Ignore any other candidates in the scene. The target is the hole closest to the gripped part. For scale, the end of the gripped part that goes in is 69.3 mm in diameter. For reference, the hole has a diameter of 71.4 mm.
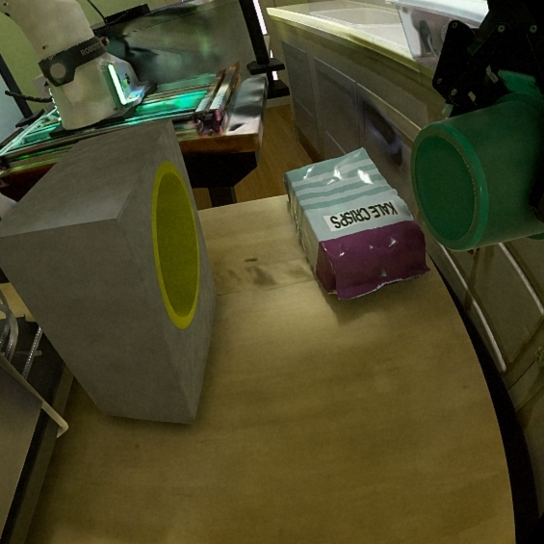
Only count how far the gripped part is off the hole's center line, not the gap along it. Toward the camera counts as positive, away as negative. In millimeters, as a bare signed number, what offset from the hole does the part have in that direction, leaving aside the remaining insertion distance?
-13.7

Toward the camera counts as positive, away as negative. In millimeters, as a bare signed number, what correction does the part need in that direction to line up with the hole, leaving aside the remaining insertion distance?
13.7

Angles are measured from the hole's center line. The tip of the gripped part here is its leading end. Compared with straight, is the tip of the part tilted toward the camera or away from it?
The tip is tilted 9° toward the camera.

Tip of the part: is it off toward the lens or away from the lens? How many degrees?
Toward the lens, 9°

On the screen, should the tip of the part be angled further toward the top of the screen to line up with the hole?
Yes

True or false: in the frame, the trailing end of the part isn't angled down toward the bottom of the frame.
True

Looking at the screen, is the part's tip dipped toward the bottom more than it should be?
Yes

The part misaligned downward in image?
No

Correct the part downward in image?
Yes
